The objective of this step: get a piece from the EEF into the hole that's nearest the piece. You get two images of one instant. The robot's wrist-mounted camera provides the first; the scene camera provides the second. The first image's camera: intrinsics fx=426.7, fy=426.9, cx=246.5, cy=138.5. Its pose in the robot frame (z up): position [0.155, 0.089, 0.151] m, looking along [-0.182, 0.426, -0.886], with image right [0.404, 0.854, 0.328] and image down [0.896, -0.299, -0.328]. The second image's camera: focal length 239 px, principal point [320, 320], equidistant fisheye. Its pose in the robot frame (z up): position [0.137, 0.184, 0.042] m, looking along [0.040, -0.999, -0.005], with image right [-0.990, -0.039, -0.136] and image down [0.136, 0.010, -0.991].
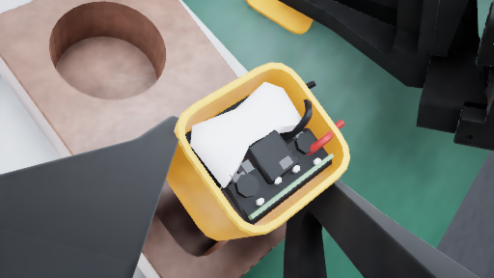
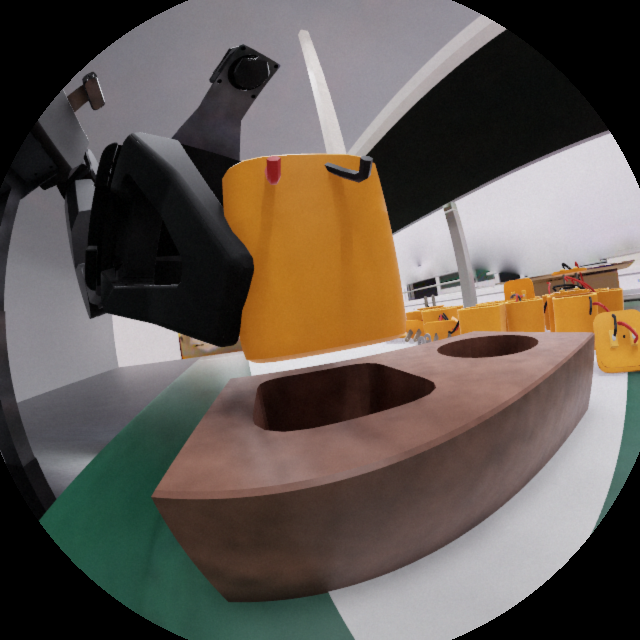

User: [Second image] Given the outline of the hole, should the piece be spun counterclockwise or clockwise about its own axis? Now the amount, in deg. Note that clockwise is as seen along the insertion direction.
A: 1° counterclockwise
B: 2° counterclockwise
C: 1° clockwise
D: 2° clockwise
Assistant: B
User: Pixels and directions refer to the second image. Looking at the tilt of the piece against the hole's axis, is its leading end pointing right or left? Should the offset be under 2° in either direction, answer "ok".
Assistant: ok
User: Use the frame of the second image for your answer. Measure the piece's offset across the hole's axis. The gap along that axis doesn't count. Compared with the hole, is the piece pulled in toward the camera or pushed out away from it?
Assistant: Pulled in
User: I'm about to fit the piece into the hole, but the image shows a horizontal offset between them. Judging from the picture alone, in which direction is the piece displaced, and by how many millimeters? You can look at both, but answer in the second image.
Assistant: Left, 2 mm.
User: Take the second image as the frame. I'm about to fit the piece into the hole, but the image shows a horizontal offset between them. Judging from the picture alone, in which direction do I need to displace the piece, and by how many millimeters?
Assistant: Right, 2 mm.
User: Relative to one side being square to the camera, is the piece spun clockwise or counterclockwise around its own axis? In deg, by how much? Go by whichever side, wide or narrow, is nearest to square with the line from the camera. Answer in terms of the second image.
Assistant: counterclockwise, 9°
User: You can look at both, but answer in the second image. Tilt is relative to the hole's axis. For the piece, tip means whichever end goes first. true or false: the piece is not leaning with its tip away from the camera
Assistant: true
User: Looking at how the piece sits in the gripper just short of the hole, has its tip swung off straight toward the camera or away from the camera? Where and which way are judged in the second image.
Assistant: Its tip has swung 2° toward the camera.
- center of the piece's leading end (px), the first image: [227, 175]
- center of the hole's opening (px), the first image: [209, 181]
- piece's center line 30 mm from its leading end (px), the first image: [262, 146]
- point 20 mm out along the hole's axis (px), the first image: [228, 163]
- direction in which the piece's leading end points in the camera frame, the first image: [-0.31, 0.30, 0.91]
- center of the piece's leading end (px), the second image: [320, 347]
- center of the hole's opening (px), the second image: [333, 386]
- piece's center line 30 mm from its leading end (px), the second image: [299, 215]
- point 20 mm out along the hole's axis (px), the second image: [321, 297]
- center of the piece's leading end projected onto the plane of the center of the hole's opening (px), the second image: [326, 390]
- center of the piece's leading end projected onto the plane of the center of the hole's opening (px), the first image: [218, 183]
